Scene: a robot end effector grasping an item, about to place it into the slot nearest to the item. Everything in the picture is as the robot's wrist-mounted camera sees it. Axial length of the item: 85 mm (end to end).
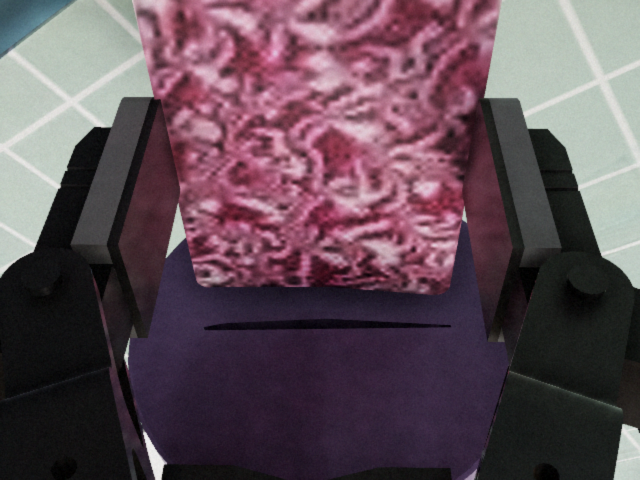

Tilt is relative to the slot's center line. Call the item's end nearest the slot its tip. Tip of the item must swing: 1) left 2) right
2
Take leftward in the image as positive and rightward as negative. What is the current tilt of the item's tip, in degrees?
4°
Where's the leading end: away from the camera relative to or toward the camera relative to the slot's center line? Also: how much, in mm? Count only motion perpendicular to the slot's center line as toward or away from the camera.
away, 4.6 mm
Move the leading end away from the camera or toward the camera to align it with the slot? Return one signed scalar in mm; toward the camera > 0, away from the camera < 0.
4.6
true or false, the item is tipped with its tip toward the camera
true
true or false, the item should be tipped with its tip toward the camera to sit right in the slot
false
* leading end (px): (322, 289)
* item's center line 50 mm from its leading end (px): (319, 107)
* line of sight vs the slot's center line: 32°
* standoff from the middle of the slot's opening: 7.2 mm
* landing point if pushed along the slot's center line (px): (324, 306)
